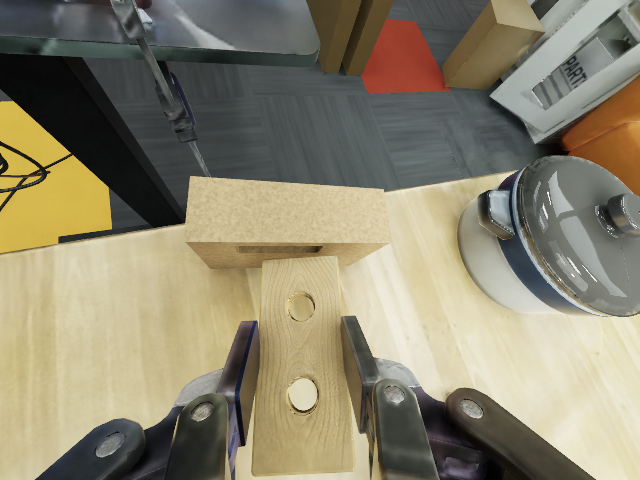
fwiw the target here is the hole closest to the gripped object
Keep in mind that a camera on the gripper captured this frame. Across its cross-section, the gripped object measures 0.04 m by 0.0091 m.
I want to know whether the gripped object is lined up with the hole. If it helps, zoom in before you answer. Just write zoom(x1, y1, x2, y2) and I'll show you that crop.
zoom(90, 120, 450, 480)
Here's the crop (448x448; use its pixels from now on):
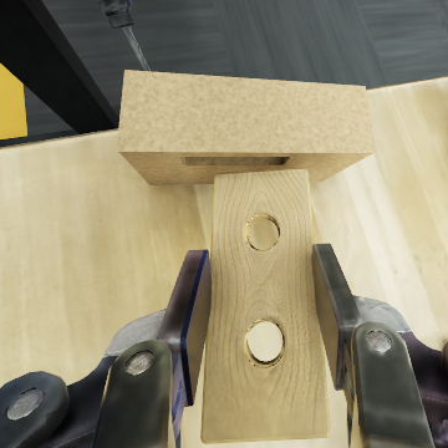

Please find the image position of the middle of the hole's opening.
(236, 161)

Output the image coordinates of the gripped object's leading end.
(262, 173)

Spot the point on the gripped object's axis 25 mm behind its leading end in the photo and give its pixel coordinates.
(263, 231)

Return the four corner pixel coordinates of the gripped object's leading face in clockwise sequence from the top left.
(214, 172), (307, 166), (307, 173), (219, 179)

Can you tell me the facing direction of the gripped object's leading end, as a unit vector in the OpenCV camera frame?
[-0.05, -0.90, 0.43]

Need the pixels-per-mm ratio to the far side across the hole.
0.6

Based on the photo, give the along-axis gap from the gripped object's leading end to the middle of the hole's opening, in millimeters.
5.5

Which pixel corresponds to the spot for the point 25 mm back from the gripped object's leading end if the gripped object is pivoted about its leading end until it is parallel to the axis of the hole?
(264, 232)

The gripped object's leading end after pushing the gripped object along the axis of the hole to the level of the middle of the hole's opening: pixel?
(261, 161)

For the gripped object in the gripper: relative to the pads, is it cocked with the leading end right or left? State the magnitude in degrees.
1 degree right

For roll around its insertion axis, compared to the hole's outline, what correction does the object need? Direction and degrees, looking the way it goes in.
Clockwise 16°

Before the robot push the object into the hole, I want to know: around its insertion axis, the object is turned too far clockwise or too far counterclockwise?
Too far counterclockwise

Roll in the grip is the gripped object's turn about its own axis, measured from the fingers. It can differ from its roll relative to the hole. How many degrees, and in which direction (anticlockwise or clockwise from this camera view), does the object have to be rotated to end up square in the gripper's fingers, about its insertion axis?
6°, clockwise

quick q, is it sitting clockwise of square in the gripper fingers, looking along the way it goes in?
no

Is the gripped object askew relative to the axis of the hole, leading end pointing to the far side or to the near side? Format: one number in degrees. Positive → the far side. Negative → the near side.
9

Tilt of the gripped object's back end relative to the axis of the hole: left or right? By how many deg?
2 degrees left
